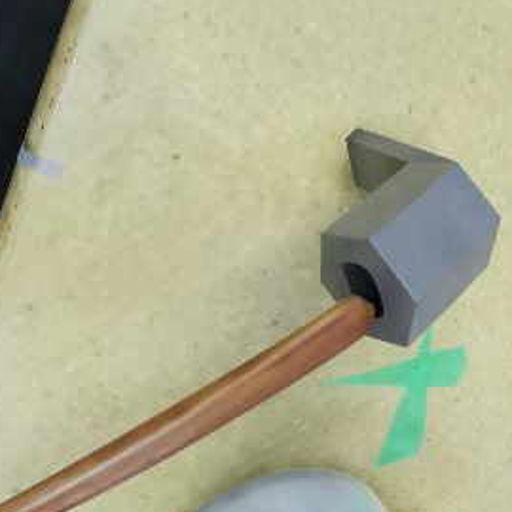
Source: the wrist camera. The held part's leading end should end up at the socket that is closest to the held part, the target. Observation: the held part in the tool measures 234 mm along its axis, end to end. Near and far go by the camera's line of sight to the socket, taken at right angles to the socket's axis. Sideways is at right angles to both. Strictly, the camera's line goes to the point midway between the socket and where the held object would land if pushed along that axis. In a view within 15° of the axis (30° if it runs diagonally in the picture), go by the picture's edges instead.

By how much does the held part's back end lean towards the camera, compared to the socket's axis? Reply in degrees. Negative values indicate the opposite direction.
-8
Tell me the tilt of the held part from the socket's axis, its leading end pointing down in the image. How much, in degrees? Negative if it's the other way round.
6
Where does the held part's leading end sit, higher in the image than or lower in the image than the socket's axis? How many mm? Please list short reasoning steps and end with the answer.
Leading end at [372, 306], socket at [364, 291]
Gap along the axis ≈ 0.6 mm
Pushed straight in, it lands at [373, 305]
Its miss has a component of 16.4 px down in the image
Scale that way ≈ 3.82 px/mm
Offset = 16.4 / 3.82 = 4.3 mm
Answer: 4.3 mm lower
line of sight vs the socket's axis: 58 degrees
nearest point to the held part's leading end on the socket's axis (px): [363, 292]
